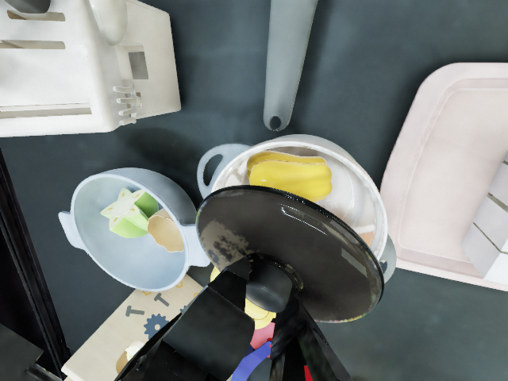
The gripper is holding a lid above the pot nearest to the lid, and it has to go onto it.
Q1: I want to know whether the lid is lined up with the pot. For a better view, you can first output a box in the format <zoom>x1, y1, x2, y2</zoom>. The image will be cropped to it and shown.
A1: <zoom>120, 81, 420, 381</zoom>
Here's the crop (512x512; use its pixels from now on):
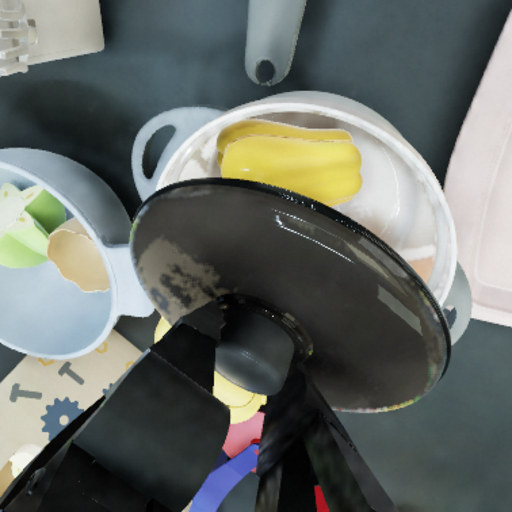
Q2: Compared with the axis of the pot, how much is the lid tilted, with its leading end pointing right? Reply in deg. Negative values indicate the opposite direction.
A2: 6.4
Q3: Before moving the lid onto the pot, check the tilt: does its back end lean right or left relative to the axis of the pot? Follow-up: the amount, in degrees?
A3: left, 6.4 deg
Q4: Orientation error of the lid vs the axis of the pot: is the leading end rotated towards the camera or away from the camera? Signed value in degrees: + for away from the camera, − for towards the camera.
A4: -19.6
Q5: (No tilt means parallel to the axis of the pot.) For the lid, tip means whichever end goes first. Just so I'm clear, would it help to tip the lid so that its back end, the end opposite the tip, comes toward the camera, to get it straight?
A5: Yes
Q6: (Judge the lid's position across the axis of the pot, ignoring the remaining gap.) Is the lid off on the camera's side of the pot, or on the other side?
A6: the other side
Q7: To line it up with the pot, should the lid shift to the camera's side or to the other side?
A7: the camera's side
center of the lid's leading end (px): x=271, y=301
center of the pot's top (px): x=288, y=252
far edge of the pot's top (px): x=256, y=358
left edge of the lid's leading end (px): x=139, y=240
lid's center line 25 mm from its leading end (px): x=242, y=364
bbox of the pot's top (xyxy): [151, 103, 457, 369]
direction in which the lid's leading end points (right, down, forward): [0.43, -0.62, 0.65]
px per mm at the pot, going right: 2.6
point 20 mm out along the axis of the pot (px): x=279, y=283
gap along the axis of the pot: 19.8 mm
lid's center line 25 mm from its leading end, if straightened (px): x=255, y=352
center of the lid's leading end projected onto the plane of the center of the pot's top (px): x=281, y=270
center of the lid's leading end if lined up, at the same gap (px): x=279, y=283
